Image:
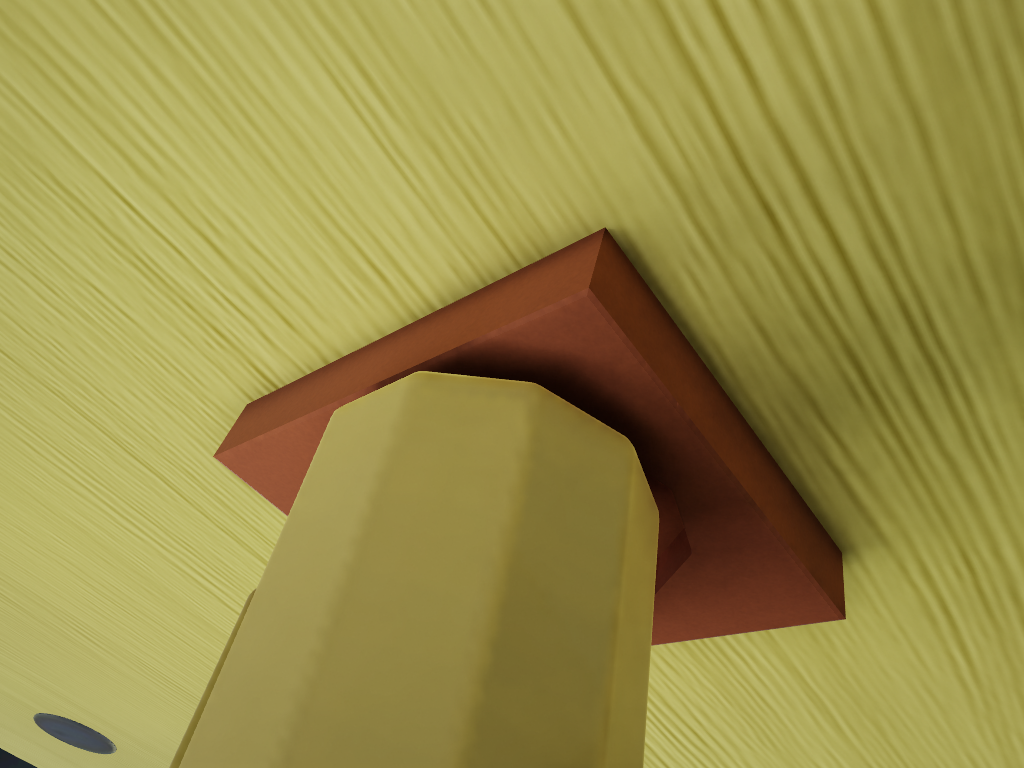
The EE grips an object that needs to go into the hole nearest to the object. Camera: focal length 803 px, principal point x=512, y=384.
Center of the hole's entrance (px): x=536, y=525
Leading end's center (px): x=488, y=481
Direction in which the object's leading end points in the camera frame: [0.18, -0.72, 0.67]
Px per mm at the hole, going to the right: 3.7
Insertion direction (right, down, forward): [0.23, -0.69, 0.69]
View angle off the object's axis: 55°
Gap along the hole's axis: 8.7 mm
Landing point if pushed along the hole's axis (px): x=497, y=454
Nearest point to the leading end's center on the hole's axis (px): x=529, y=552
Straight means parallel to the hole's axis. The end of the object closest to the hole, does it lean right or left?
It leans left.
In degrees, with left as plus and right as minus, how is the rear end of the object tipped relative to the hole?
-4°
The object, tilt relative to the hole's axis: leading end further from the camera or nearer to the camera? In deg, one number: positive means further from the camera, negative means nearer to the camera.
-1
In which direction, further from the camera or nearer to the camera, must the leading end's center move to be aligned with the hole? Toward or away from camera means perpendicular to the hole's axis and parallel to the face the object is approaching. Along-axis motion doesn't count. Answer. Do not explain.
Further
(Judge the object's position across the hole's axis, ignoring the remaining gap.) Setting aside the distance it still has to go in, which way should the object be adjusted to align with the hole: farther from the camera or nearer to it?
Farther
